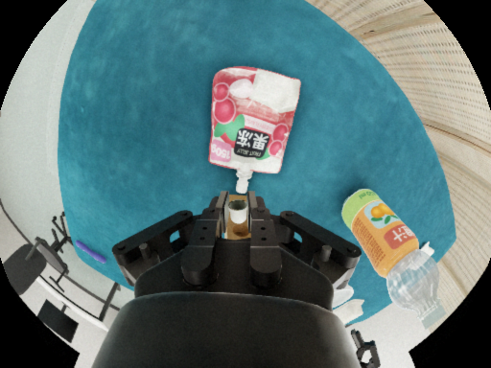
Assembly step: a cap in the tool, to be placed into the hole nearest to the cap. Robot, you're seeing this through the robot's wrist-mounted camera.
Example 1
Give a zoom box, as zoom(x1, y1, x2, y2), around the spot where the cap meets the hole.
zoom(180, 180, 280, 280)
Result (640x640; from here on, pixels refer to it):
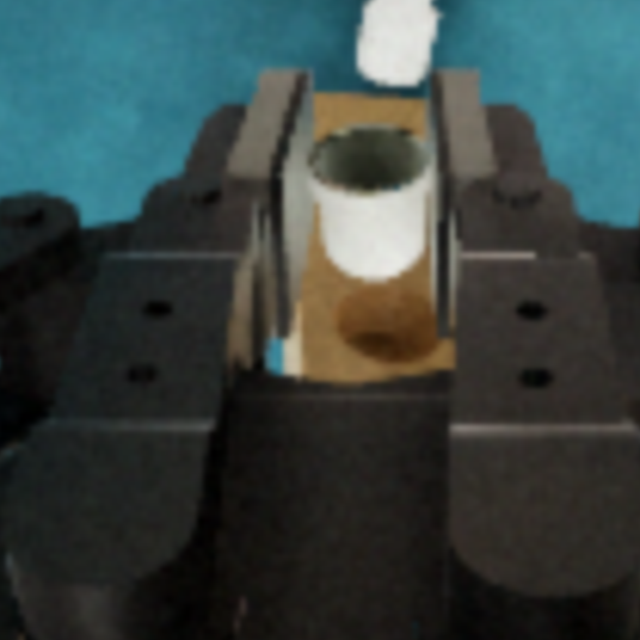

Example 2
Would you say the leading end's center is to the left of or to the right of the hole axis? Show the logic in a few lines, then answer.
Leading end at x=374, y=251, hole at x=390, y=322
Gap along the axis ≈ 10.2 mm
Pushed straight in, it lands at x=366, y=303
Its miss has a component of 26.4 px to the left
Scale that way ≈ 6.73 px/mm
Offset = 26.4 / 6.73 = 3.9 mm
=> left

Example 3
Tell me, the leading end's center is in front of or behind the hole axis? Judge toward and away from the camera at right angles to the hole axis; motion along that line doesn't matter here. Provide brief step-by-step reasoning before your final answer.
Leading end at x=374, y=251, hole at x=390, y=322
Gap along the axis ≈ 10.2 mm
Pushed straight in, it lands at x=366, y=303
Its miss has a component of 15.3 px away from the viewer
Scale that way ≈ 4.45 px/mm
Offset = 15.3 / 4.45 = 3.4 mm
=> behind
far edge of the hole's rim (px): x=395, y=286
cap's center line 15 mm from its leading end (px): x=370, y=168
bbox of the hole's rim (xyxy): [334, 285, 445, 363]
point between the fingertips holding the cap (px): x=369, y=153
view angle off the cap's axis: 49°
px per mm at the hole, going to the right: 6.8
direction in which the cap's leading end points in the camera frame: [0.02, 0.87, 0.49]
